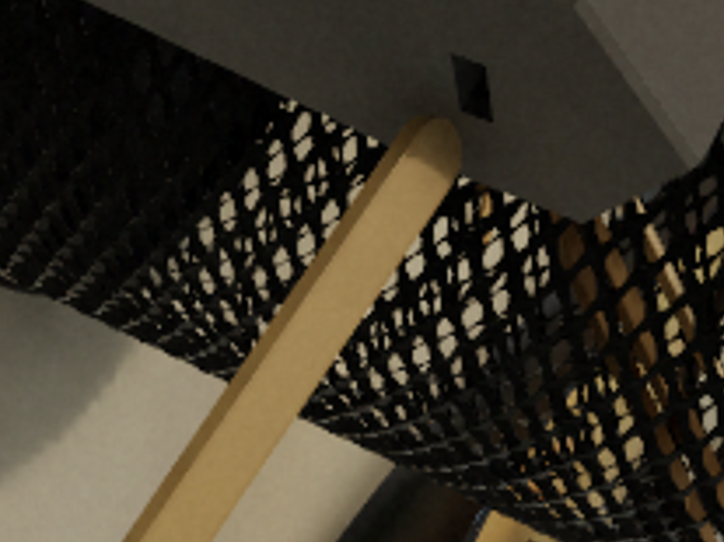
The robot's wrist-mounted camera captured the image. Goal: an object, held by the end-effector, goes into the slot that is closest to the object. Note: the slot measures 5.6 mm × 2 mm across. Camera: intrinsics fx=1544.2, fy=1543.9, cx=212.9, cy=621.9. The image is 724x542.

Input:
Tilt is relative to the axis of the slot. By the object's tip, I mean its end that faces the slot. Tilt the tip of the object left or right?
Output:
Left

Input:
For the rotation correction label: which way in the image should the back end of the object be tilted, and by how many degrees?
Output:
Right, 5°

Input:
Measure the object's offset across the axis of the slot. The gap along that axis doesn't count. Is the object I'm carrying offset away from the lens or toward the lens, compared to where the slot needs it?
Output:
It's offset away from the lens.

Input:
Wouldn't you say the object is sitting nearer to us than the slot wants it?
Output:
No

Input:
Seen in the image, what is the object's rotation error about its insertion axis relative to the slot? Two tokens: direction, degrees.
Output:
anticlockwise 21
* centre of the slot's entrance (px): [472, 89]
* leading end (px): [448, 126]
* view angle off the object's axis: 67 degrees
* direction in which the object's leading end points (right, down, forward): [0.56, -0.83, 0.06]

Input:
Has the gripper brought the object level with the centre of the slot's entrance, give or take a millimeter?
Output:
yes
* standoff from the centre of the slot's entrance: 0.1 mm
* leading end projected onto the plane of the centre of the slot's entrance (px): [449, 124]
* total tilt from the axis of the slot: 5 degrees
